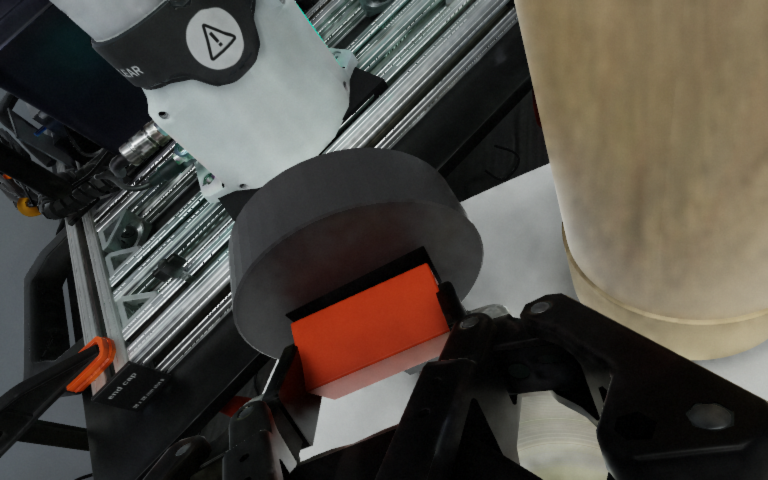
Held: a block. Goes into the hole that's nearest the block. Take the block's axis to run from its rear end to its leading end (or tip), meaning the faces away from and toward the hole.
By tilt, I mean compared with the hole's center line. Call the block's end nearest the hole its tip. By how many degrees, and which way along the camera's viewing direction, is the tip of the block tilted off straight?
10° toward the camera
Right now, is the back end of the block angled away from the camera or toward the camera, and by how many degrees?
Away from the camera, 10 degrees
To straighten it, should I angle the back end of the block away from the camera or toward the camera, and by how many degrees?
Toward the camera, 10 degrees
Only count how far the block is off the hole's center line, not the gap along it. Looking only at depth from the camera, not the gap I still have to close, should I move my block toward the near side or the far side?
Toward the far side.
